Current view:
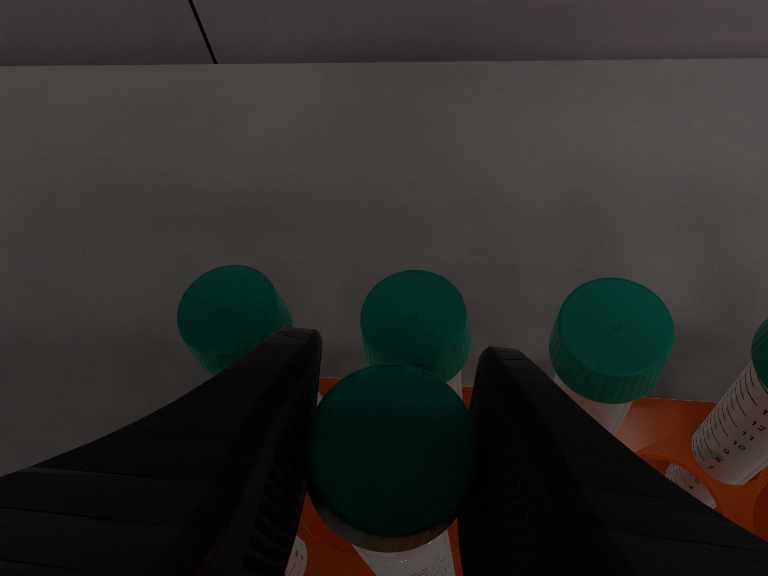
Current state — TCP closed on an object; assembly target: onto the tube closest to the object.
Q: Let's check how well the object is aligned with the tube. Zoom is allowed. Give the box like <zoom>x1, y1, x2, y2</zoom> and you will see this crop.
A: <zoom>290, 256, 610, 576</zoom>
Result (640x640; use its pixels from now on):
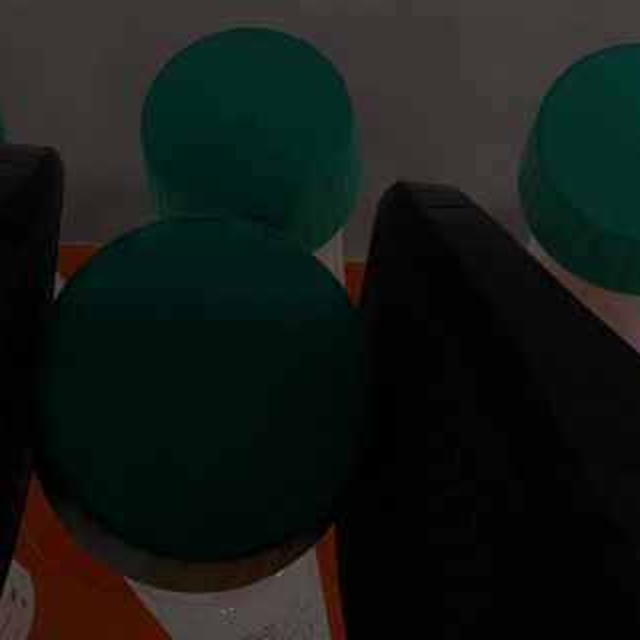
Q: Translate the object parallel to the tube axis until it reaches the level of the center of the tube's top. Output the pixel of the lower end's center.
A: (234, 511)
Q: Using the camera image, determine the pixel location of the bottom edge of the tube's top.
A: (204, 617)
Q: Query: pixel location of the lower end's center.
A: (196, 415)
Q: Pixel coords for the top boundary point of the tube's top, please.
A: (202, 406)
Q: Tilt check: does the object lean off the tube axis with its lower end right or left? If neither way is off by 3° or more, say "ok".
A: Left
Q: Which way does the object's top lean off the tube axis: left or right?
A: Right
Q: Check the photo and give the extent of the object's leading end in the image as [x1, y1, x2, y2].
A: [28, 254, 362, 593]
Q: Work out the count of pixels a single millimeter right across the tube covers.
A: 12.4
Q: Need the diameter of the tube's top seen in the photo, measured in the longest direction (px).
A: 210
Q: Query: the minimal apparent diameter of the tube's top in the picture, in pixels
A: 200
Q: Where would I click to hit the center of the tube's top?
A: (203, 508)
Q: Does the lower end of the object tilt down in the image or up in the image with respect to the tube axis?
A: Up
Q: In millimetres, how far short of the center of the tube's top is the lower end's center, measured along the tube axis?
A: Can't tell exactly from nearly end-on: about 25 to 37 mm. A look from the side would help.
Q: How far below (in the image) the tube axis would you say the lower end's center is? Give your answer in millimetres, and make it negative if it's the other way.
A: 0
